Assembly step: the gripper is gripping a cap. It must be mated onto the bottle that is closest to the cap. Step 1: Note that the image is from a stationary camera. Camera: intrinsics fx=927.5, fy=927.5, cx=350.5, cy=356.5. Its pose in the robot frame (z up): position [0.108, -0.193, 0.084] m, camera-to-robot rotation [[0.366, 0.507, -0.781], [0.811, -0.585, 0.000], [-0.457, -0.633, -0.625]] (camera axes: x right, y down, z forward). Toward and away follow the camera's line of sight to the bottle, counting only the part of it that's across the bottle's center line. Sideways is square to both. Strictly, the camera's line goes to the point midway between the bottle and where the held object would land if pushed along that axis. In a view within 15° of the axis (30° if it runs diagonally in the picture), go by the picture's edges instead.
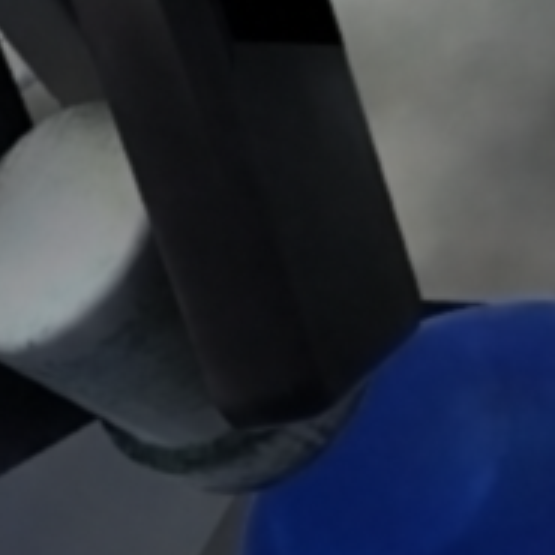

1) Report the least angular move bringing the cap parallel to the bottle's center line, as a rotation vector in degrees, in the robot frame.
[-11, -15, 0]
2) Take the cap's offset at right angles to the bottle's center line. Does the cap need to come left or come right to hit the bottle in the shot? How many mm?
Right, 8 mm
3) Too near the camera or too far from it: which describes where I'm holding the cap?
Too far from it.
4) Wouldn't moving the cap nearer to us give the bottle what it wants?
Yes
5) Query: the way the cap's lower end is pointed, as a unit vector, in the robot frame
[-0.25, 0.18, -0.95]
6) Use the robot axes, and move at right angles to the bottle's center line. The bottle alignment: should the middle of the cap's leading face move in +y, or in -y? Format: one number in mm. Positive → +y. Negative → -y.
8
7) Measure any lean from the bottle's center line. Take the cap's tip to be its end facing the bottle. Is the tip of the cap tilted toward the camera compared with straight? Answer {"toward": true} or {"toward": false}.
{"toward": false}
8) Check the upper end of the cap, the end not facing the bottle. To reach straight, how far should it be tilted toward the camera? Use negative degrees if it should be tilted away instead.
-14°
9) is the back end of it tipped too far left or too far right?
left
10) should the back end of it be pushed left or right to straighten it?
right
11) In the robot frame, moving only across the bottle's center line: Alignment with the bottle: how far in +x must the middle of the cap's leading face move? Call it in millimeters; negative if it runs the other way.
5
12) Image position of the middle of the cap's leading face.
(256, 355)
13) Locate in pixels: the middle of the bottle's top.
(394, 393)
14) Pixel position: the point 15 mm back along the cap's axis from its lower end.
(143, 282)
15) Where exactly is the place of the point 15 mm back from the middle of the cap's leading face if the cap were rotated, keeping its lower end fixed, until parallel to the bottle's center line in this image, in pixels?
(156, 233)
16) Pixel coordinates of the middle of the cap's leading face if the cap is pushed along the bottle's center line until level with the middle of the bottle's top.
(304, 413)
